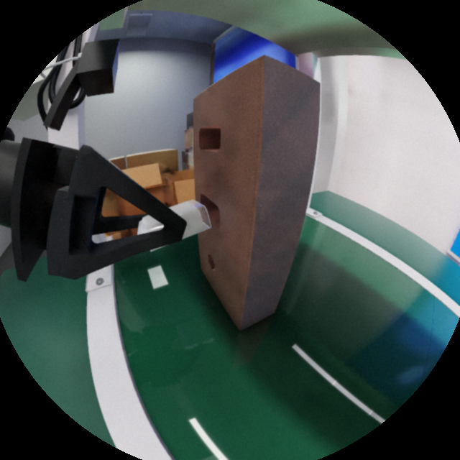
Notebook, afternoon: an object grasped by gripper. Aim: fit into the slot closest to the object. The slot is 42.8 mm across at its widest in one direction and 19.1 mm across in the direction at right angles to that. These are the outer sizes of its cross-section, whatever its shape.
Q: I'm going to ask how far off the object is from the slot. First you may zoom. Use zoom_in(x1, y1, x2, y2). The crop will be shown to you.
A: zoom_in(110, 150, 240, 280)
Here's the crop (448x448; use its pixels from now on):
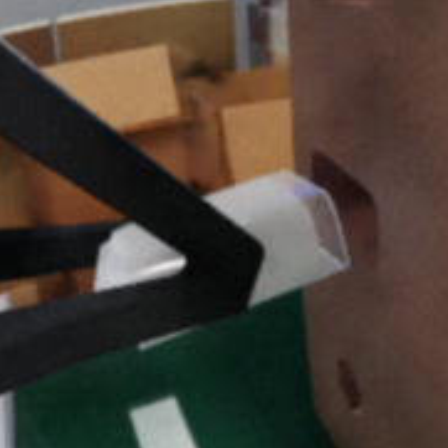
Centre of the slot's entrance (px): (341, 204)
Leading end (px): (335, 205)
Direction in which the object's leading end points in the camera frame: [0.87, -0.35, 0.34]
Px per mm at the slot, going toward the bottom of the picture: 4.1
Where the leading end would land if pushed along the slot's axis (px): (341, 204)
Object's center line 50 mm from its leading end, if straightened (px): (127, 248)
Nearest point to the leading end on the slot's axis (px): (335, 205)
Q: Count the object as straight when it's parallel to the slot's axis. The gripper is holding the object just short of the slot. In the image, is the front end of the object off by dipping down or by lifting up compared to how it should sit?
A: up
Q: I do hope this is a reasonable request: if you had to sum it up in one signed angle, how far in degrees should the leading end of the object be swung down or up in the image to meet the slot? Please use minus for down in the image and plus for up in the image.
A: -8°
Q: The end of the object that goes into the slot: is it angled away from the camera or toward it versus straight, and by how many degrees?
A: Toward the camera, 3°
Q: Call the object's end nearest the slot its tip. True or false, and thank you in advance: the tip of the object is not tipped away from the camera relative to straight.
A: True
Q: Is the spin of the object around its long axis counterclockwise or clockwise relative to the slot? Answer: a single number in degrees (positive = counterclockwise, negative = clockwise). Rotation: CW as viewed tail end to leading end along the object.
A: +10
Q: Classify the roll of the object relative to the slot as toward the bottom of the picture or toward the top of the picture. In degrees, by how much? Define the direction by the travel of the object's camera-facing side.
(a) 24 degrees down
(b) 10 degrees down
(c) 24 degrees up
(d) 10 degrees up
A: d
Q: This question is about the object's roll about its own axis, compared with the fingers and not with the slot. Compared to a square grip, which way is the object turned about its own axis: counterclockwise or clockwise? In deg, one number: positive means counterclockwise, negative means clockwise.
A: +7
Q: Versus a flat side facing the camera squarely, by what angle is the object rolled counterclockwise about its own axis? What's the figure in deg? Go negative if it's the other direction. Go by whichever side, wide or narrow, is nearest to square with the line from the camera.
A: -17
